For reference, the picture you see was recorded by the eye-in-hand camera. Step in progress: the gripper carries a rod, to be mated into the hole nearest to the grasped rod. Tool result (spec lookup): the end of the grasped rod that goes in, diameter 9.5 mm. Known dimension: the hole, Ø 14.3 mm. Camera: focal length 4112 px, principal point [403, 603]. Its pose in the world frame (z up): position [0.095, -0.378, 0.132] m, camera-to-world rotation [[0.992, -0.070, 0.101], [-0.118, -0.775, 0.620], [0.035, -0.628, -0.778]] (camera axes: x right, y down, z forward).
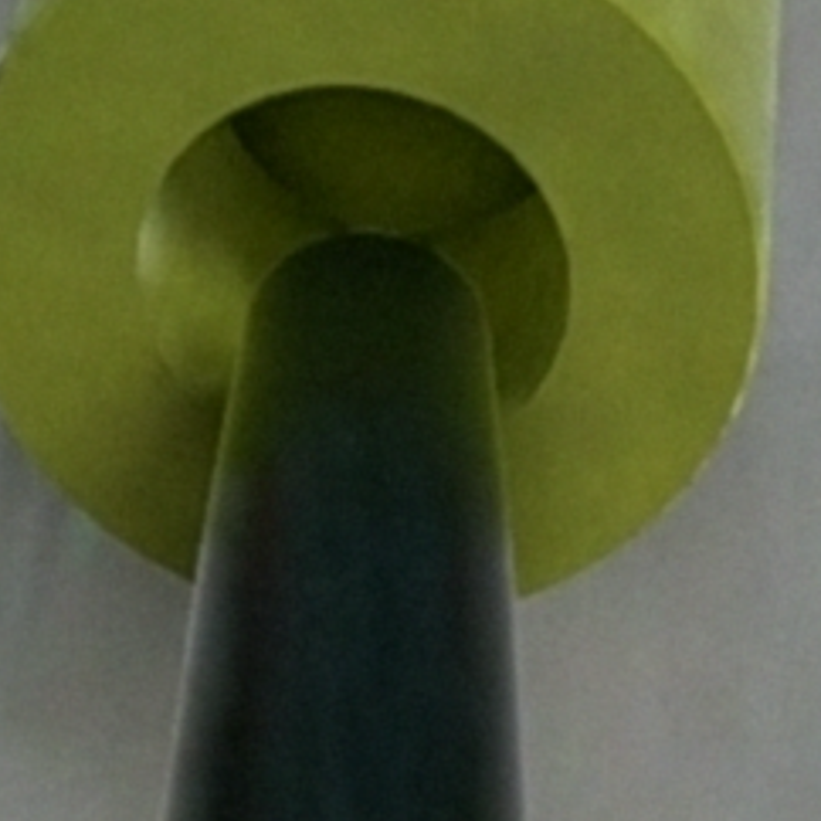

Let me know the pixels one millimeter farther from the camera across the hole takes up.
26.8

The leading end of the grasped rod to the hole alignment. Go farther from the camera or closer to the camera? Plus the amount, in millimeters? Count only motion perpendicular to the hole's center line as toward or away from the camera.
0 mm

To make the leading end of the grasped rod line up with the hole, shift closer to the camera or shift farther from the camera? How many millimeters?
0 mm

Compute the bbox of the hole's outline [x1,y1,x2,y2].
[137, 85, 569, 469]

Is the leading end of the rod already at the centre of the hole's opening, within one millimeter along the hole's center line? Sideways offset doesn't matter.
Yes

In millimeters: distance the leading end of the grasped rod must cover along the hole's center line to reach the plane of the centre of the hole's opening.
0 mm

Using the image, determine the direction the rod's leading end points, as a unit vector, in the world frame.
[0.14, 0.96, -0.25]

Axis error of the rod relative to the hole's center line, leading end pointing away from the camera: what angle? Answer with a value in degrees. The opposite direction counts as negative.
-3

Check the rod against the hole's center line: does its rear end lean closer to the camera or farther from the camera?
Farther

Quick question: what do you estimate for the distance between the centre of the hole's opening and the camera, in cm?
13.5 cm

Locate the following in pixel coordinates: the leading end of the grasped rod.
[367, 305]

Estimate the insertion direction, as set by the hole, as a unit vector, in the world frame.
[0.22, 0.93, -0.31]

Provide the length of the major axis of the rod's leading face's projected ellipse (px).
234 px

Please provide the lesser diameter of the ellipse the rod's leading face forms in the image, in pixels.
197 px

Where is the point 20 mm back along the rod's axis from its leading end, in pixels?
[351, 675]

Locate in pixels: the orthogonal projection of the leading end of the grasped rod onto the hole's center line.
[351, 288]

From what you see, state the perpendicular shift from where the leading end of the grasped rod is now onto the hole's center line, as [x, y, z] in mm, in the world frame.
[-0.5, 0.3, 0.5]

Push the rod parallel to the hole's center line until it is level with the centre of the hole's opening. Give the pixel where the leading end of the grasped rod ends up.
[368, 299]

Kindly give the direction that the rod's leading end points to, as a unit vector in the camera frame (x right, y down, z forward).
[0.02, -0.59, 0.81]

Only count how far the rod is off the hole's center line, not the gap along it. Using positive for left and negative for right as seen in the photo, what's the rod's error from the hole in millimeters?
-1 mm

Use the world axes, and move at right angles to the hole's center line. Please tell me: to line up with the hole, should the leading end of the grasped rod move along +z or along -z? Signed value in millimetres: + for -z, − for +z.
-1

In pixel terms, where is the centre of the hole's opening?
[353, 282]

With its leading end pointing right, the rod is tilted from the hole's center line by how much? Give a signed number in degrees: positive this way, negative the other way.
-5
